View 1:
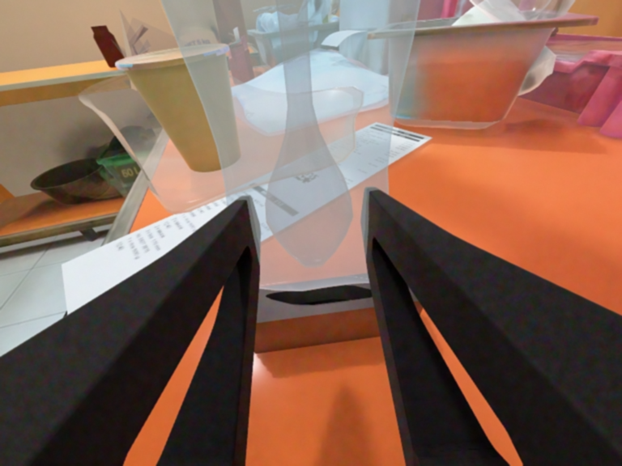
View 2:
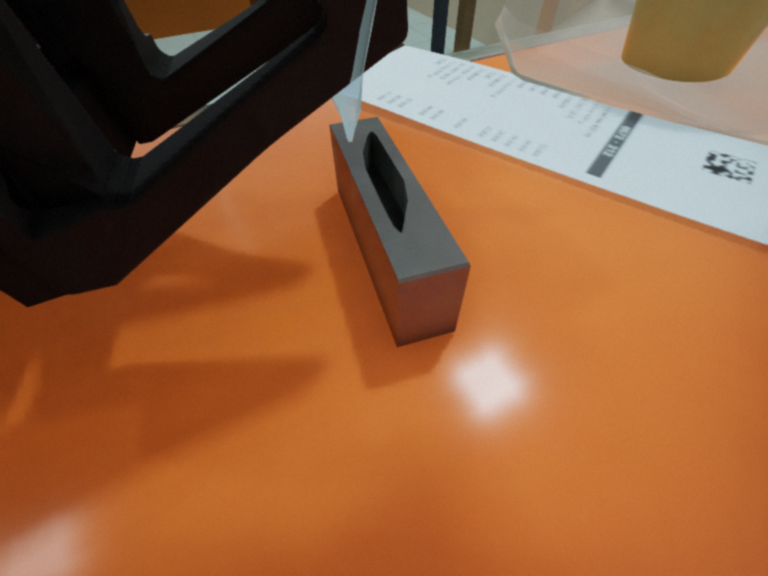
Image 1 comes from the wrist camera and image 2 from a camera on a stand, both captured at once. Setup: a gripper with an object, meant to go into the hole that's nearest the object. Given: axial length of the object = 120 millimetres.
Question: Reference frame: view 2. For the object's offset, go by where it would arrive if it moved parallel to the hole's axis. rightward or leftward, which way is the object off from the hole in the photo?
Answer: leftward
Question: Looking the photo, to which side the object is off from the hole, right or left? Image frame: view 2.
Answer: Left
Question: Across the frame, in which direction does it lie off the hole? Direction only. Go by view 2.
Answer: left
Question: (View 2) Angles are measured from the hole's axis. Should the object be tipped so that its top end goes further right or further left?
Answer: left
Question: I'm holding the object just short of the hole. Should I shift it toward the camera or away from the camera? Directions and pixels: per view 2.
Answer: I should shift it toward the camera.
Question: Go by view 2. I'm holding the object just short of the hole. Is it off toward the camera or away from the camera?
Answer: It's off away from the camera.
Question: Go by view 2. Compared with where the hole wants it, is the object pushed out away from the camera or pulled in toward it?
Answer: Pushed out
